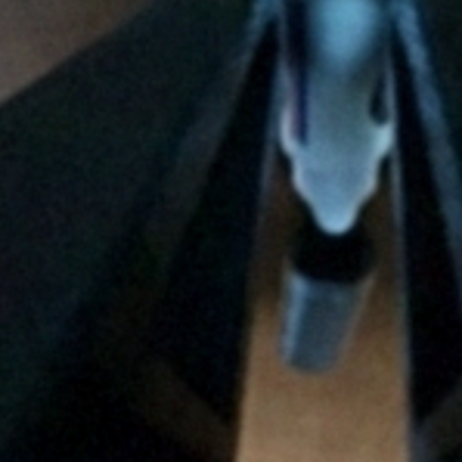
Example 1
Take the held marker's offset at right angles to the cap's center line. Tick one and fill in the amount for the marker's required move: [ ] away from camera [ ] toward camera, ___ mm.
Toward camera, 1.6 mm

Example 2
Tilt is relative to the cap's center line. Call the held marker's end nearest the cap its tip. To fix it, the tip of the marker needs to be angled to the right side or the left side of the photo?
It needs to be angled to the left side.

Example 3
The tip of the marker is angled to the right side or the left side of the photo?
It is angled to the right side.

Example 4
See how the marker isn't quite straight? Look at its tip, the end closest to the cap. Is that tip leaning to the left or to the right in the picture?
Right
